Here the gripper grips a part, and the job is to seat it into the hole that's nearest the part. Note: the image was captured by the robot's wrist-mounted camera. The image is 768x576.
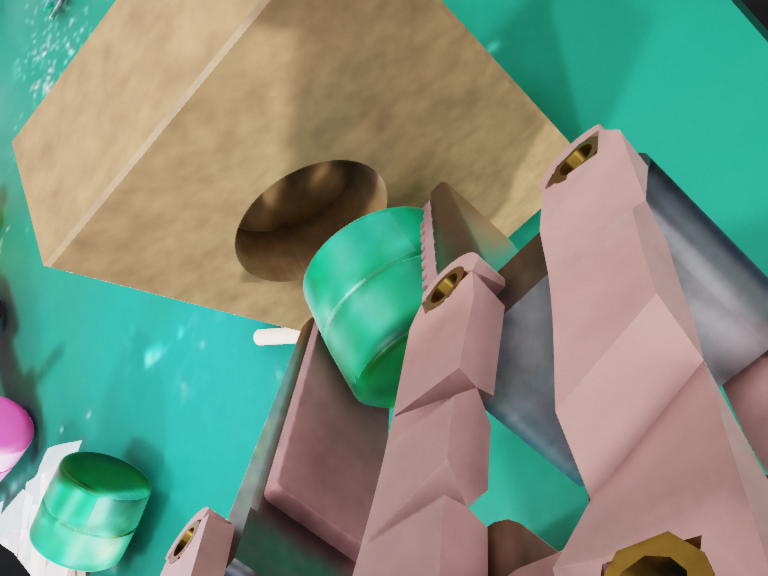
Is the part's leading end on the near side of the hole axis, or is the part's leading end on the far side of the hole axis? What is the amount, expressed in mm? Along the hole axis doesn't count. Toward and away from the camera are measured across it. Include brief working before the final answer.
Leading end at (372, 260), hole at (314, 225)
Gap along the axis ≈ 10.5 mm
Pushed straight in, it lands at (351, 225)
Its miss has a component of 18.7 px to the far side
Scale that way ≈ 2.98 px/mm
Offset = 18.7 / 2.98 = 6.3 mm
So: far side, 6.3 mm
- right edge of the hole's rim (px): (385, 183)
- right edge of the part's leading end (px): (439, 222)
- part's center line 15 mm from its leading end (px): (405, 316)
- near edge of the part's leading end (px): (350, 218)
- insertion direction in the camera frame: [-0.44, -0.73, 0.52]
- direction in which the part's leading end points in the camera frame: [-0.43, -0.74, 0.52]
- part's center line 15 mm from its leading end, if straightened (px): (406, 315)
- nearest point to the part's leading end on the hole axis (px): (334, 261)
